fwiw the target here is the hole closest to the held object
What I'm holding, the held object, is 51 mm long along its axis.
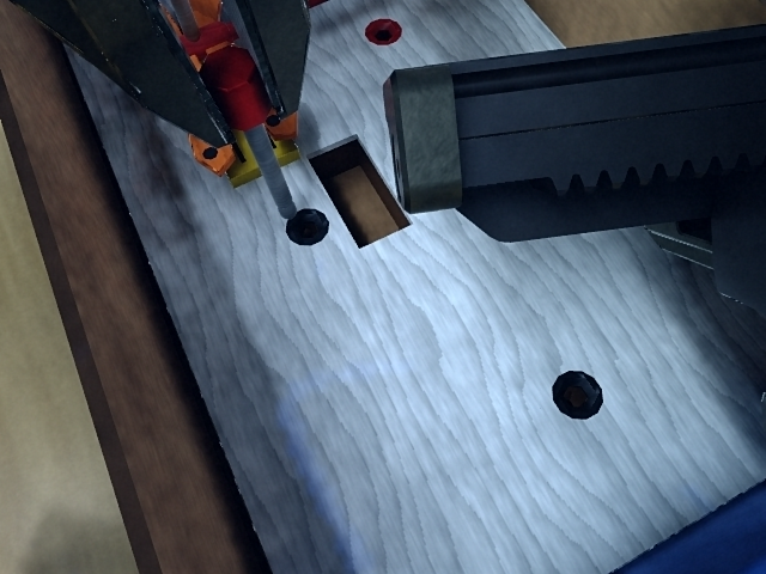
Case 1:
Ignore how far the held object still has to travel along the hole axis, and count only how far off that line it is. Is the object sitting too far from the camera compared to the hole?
Yes
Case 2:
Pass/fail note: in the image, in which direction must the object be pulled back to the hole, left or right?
Right
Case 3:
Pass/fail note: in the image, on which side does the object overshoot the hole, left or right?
Left
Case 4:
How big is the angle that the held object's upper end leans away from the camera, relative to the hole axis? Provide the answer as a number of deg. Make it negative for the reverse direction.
-4
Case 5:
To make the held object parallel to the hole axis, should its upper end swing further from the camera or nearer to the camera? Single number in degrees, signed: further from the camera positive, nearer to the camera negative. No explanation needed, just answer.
+4
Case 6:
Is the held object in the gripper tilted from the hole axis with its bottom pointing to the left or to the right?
Right
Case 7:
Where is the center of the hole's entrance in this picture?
[307, 226]
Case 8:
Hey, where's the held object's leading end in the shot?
[290, 216]
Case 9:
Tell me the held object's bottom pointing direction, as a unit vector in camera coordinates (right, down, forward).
[0.06, 0.36, 0.93]
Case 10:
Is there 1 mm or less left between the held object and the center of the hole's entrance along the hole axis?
Yes
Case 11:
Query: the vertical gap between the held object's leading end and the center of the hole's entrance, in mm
0.8 mm
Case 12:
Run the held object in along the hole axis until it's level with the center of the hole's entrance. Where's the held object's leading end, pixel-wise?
[291, 218]
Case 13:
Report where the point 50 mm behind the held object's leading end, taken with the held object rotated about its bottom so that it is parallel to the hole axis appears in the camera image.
[239, 51]
